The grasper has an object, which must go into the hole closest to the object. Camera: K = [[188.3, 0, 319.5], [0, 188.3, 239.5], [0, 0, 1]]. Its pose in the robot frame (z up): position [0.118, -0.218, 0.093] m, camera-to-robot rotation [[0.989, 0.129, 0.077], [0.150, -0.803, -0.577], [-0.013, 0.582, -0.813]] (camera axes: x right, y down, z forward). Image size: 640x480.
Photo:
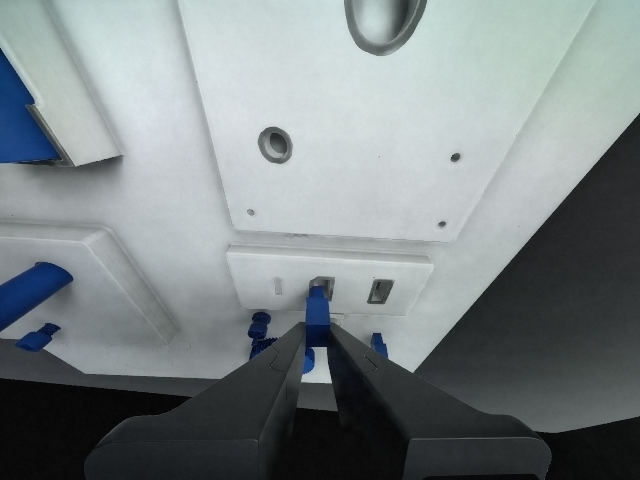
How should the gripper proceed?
Tilt the object's tail end 3.0 degrees left, pivoting on its leading end. Shift the object 3.4 mm right and 3.8 mm to the near side. Then guide it straight in.
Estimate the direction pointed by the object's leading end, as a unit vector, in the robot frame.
[-0.05, -0.04, -1.00]
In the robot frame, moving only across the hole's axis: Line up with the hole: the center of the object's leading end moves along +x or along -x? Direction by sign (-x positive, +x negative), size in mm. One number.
-2.8
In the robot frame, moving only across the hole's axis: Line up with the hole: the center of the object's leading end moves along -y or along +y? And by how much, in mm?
4.2 mm +y
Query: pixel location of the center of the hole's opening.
[321, 289]
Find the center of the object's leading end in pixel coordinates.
[315, 295]
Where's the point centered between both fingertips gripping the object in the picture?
[318, 327]
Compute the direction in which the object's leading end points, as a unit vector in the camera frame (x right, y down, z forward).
[-0.04, -0.55, 0.83]
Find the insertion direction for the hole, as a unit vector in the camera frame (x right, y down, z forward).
[0.01, -0.58, 0.81]
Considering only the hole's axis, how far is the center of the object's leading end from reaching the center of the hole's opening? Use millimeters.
1.5 mm
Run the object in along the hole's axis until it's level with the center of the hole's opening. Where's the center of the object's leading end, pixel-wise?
[315, 293]
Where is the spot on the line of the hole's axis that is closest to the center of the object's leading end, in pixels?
[321, 291]
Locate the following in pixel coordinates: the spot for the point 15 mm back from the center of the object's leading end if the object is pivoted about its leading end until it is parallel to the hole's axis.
[314, 317]
